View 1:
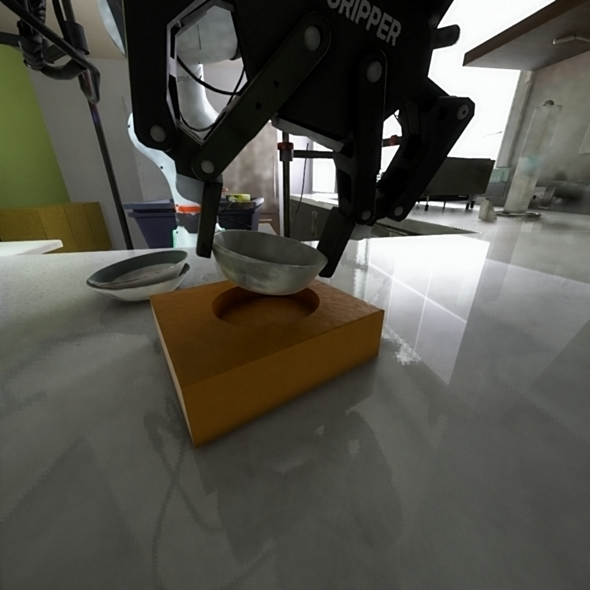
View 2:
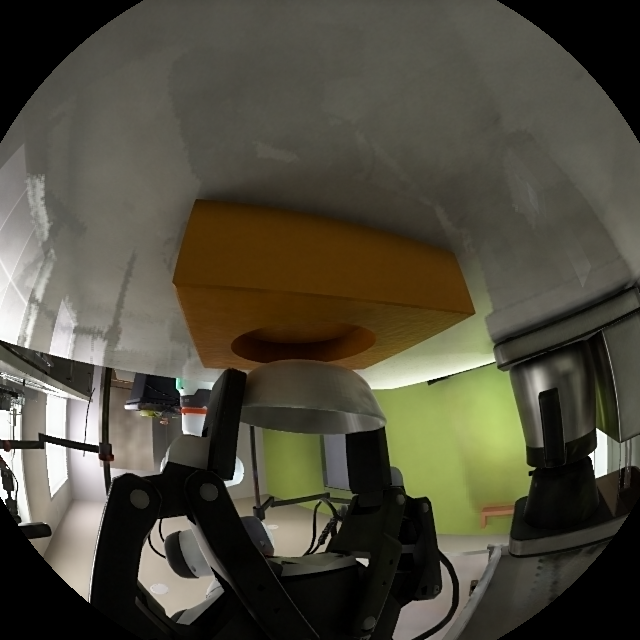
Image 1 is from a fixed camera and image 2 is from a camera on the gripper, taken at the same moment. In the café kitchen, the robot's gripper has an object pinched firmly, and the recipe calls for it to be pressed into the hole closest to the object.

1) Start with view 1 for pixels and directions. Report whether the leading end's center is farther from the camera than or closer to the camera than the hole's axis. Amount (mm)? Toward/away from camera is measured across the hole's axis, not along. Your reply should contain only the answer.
0.4 mm closer
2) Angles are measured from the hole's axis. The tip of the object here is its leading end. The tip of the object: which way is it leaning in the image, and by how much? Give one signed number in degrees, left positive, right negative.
13°
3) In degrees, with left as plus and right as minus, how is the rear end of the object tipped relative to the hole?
-13°
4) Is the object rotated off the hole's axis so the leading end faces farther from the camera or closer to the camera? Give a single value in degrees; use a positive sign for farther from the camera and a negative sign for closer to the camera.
2
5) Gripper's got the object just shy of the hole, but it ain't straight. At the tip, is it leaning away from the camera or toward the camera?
Away
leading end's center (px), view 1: x=264, y=280
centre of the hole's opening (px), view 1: x=266, y=299
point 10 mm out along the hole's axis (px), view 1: x=265, y=285
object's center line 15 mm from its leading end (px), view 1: x=268, y=257
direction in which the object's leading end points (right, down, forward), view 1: [-0.22, 0.89, 0.39]
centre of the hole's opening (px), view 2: x=304, y=348
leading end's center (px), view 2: x=308, y=376
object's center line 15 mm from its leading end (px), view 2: x=305, y=408
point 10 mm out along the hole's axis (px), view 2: x=305, y=369
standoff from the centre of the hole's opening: 13.3 mm
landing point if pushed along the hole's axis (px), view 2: x=306, y=348
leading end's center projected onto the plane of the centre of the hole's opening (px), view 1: x=265, y=300
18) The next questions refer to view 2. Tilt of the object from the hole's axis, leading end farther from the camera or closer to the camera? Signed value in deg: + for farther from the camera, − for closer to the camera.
10
